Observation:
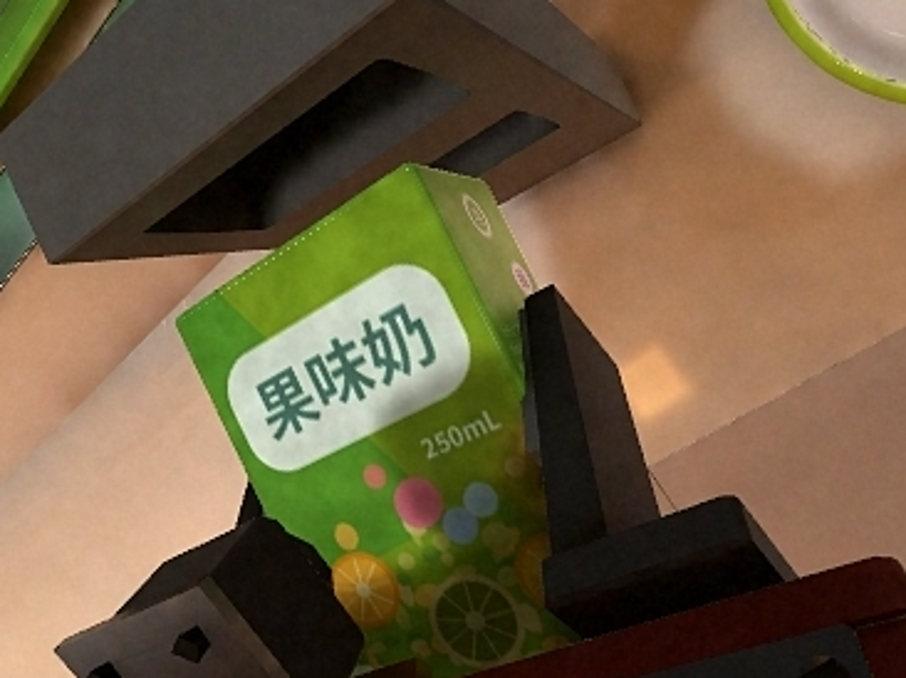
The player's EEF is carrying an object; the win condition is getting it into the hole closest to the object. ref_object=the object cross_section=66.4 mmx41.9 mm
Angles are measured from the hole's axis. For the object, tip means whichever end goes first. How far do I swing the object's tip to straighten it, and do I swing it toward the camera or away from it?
2°, toward the camera
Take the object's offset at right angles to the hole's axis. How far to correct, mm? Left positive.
-3.5 mm
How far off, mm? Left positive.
3.5 mm
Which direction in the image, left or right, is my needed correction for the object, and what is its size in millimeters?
Right, 3.5 mm
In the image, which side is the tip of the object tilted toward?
Left
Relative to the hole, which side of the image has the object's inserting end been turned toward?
Left
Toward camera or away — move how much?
4.5 mm toward the camera.
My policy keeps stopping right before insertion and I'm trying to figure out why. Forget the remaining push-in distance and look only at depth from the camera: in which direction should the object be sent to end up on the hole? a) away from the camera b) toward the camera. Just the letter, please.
b
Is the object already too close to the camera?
No
